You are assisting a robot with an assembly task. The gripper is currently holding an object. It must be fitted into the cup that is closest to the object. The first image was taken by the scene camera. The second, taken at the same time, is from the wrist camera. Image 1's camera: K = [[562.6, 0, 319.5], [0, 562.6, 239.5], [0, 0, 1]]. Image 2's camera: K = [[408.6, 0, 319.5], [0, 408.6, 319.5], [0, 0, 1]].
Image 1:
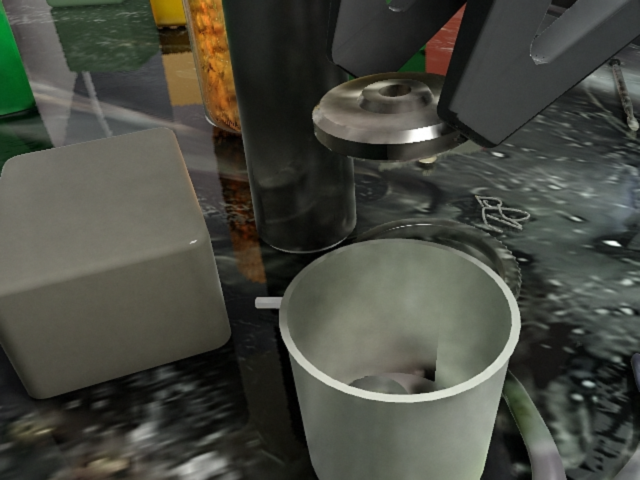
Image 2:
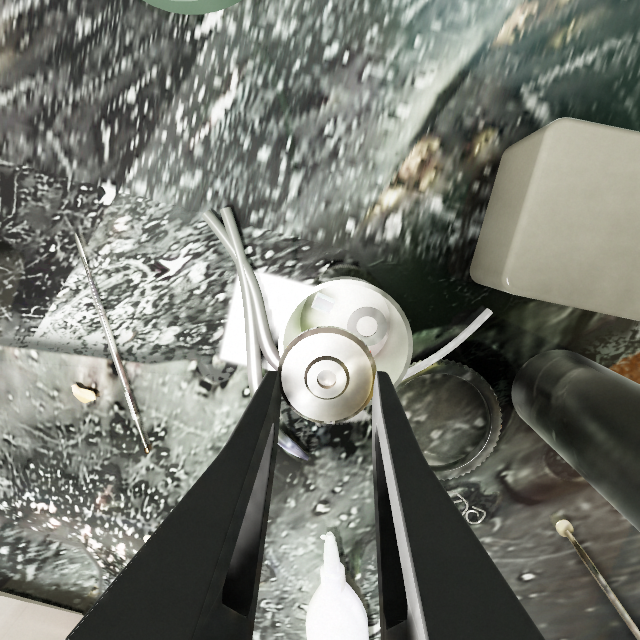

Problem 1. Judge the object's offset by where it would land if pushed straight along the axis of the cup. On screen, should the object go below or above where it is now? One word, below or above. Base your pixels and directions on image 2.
below
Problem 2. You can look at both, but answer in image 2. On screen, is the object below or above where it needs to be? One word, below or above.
above
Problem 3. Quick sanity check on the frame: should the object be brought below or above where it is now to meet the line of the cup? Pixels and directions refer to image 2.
Below
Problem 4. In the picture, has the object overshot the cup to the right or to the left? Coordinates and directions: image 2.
It has overshot to the left.
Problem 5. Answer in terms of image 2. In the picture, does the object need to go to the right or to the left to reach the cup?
It needs to go to the right.
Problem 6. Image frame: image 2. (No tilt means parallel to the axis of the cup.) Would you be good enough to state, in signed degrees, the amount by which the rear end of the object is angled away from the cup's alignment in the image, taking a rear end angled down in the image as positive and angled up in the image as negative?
-2°
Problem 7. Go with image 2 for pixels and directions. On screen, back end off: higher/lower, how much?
Higher, 2°
